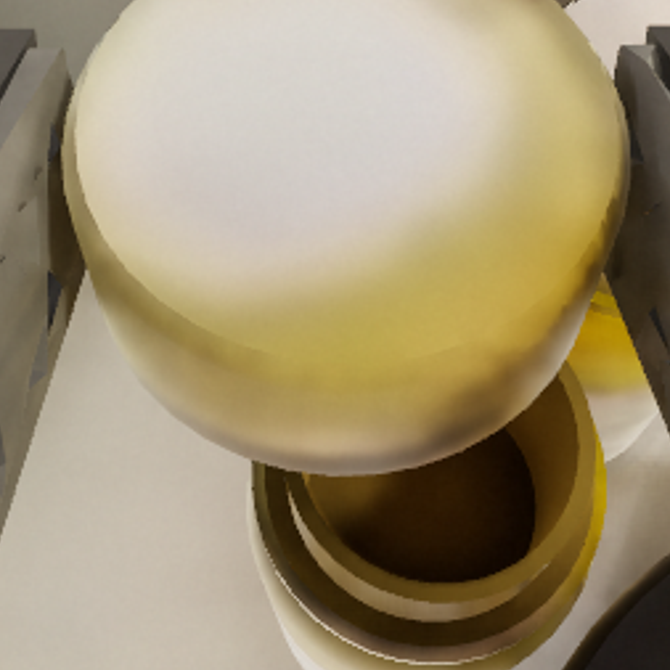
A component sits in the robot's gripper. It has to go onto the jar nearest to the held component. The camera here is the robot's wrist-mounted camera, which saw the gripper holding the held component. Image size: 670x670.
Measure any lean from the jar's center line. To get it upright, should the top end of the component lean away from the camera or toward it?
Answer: toward
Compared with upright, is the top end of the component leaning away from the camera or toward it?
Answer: away
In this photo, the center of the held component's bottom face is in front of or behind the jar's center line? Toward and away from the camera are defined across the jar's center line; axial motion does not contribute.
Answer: Behind
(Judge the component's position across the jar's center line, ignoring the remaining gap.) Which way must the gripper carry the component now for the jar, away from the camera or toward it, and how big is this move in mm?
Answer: Toward the camera, 4.4 mm.
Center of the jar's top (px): (438, 435)
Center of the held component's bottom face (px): (344, 240)
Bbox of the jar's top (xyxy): [282, 290, 596, 602]
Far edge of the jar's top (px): (452, 289)
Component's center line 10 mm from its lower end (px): (347, 155)
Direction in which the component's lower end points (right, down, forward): [-0.03, 0.55, 0.84]
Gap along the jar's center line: 25.9 mm
